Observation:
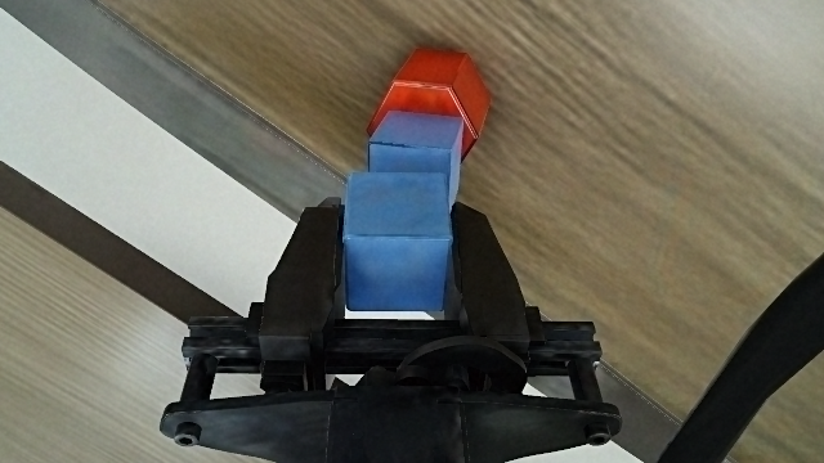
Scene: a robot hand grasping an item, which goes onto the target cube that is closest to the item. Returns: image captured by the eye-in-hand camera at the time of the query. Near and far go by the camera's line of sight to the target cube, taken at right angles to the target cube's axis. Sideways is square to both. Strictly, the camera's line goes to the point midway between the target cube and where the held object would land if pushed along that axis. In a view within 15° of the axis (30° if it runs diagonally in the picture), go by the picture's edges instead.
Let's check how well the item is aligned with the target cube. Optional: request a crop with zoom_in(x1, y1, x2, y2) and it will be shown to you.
zoom_in(320, 90, 530, 300)
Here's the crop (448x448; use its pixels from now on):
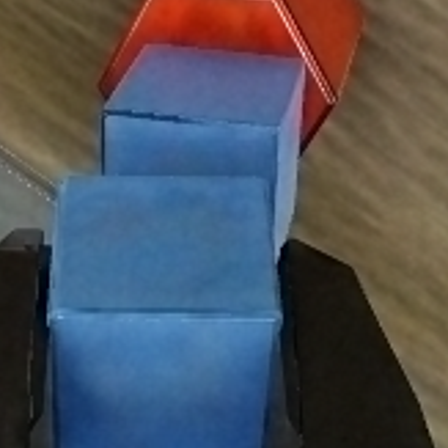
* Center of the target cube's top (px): [185, 205]
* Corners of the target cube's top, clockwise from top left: [97, 106], [281, 127], [269, 299], [98, 276]
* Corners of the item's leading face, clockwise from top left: [57, 173], [267, 176], [254, 334], [62, 332]
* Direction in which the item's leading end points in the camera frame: [-0.03, -0.65, 0.76]
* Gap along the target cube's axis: 16.3 mm
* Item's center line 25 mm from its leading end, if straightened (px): [116, 350]
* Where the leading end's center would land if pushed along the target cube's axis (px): [184, 207]

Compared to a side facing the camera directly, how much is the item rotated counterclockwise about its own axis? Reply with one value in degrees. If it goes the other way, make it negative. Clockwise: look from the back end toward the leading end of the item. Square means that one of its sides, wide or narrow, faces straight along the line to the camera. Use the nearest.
-2

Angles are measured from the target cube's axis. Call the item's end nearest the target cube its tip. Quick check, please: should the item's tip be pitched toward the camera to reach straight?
No

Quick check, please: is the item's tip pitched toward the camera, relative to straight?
Yes

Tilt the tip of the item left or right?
Right

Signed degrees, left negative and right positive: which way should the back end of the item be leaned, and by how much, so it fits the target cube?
-16°
